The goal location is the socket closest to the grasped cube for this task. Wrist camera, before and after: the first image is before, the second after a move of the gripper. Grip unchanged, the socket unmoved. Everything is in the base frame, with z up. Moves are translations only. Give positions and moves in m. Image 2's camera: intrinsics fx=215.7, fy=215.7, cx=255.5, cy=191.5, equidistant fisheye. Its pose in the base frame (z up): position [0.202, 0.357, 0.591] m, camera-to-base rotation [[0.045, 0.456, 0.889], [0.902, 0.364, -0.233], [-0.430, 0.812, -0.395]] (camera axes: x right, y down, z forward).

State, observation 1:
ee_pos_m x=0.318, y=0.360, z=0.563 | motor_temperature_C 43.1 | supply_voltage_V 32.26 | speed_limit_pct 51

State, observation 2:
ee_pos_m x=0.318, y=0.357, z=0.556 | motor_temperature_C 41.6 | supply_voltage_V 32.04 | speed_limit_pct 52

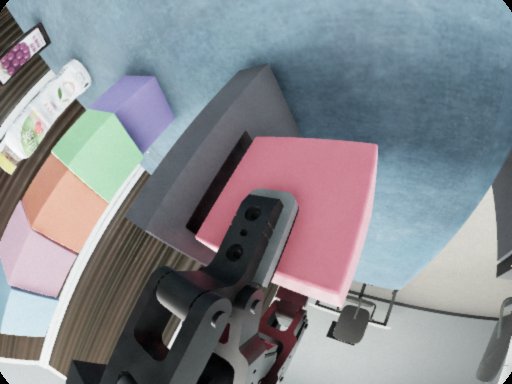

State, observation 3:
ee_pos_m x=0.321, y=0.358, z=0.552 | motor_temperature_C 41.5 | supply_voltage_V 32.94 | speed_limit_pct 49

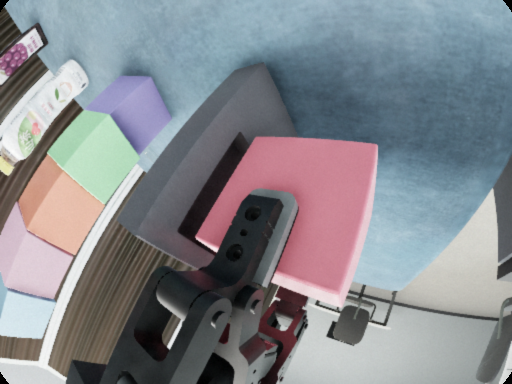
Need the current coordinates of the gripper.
x=0.321, y=0.358, z=0.552
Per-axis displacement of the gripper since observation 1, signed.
x=0.003, y=-0.002, z=-0.011
